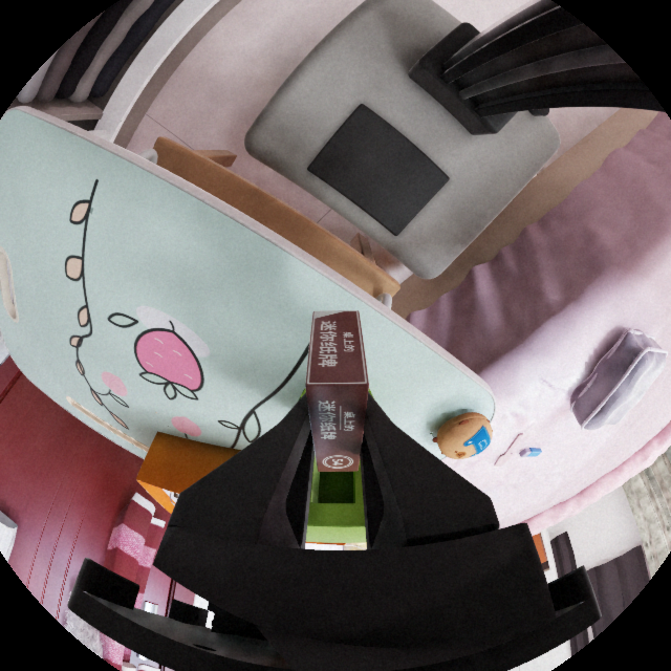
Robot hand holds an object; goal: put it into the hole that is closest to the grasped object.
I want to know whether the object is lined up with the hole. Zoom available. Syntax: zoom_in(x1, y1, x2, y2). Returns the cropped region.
zoom_in(220, 280, 510, 570)
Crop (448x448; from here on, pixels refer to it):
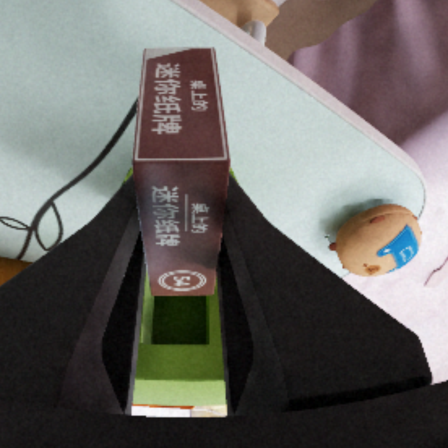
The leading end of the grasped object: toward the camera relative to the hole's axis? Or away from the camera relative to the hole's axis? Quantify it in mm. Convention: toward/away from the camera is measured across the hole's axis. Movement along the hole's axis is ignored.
away, 4.8 mm
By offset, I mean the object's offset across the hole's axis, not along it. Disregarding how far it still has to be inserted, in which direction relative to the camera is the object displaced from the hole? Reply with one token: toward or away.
away
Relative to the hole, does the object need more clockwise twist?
Yes.
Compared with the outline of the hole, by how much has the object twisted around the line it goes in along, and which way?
Anticlockwise, 2°.
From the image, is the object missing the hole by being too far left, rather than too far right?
No
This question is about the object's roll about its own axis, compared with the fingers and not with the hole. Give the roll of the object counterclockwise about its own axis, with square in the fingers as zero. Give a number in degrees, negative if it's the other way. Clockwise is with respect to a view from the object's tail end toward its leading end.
1
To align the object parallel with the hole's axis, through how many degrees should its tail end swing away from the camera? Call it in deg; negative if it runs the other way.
1
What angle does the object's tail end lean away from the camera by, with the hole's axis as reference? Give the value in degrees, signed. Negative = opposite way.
-1
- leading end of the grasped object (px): [181, 240]
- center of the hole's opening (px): [176, 288]
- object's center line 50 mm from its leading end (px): [180, 131]
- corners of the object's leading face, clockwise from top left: [154, 192], [207, 192], [214, 295], [150, 296]
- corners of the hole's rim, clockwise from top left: [149, 238], [207, 238], [209, 344], [140, 343]
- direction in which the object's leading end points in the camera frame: [0.01, 0.79, 0.61]
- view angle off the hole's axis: 27°
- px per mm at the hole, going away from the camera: 2.3
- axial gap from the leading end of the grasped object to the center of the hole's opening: 26.1 mm
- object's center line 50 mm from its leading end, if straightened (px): [176, 128]
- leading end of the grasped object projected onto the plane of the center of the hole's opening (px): [183, 277]
